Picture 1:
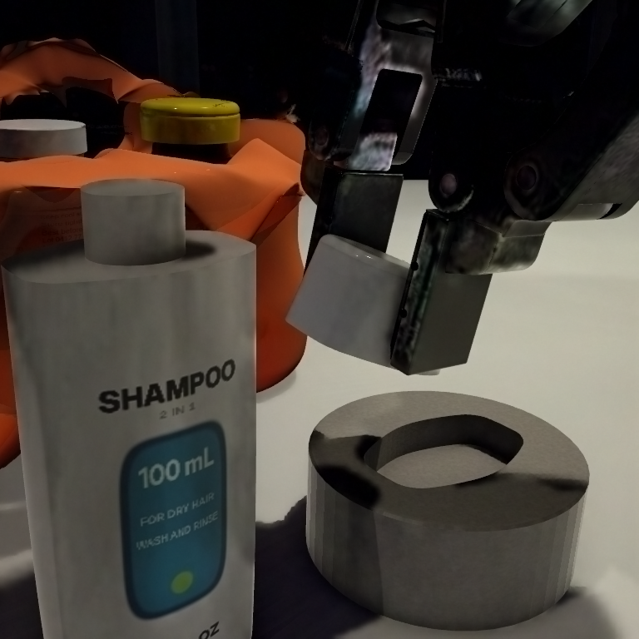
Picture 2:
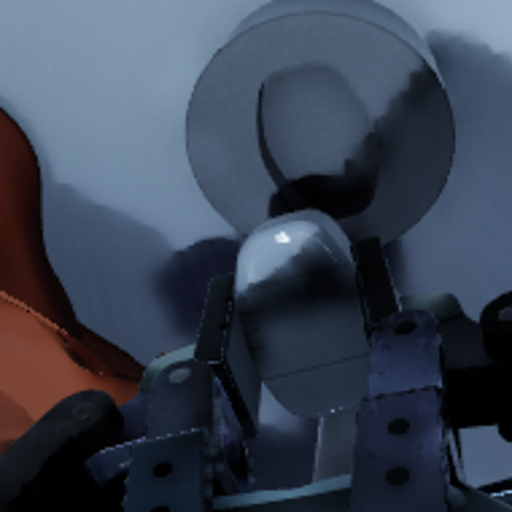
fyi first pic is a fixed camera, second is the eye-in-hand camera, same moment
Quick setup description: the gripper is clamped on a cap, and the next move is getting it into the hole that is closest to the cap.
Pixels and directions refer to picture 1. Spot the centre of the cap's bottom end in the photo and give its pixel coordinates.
[365, 347]
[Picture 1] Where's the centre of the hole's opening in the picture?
[445, 448]
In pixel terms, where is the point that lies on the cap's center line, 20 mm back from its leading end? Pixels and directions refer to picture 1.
[398, 273]
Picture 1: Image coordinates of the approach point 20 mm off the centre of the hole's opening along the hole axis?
[452, 382]
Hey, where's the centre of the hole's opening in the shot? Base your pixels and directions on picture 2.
[318, 146]
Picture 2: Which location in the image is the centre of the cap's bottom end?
[312, 300]
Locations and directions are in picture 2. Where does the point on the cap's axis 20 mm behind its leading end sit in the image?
[305, 322]
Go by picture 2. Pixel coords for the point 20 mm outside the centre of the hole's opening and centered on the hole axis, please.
[313, 179]
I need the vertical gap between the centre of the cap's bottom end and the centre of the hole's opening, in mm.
34 mm
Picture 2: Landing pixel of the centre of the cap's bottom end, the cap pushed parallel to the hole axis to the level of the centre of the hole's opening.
[320, 229]
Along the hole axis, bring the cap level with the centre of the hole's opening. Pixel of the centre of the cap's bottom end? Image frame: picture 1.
[358, 467]
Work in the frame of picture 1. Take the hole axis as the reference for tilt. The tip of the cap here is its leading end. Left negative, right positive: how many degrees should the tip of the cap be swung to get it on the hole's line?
20°
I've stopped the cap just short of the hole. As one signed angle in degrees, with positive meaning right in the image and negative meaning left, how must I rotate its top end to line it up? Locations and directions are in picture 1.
-20°
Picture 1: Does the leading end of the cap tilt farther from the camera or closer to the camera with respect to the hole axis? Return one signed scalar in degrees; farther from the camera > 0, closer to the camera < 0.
-13
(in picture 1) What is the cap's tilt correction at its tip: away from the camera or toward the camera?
The tip needs 13° away from the camera.
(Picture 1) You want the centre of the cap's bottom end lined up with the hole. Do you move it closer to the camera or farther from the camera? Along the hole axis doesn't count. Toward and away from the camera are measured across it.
farther
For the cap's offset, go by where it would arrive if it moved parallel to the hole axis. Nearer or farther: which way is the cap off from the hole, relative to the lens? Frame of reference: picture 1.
Nearer
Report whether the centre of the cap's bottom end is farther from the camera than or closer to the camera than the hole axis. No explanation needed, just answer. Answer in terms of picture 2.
farther
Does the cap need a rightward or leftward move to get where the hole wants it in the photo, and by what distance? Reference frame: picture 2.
Leftward, 4 mm
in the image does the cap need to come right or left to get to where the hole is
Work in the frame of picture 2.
left
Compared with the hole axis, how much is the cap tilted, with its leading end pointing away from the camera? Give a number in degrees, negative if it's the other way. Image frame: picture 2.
24
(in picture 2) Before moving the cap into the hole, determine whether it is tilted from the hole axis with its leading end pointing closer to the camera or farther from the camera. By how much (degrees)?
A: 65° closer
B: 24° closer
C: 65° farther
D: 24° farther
D
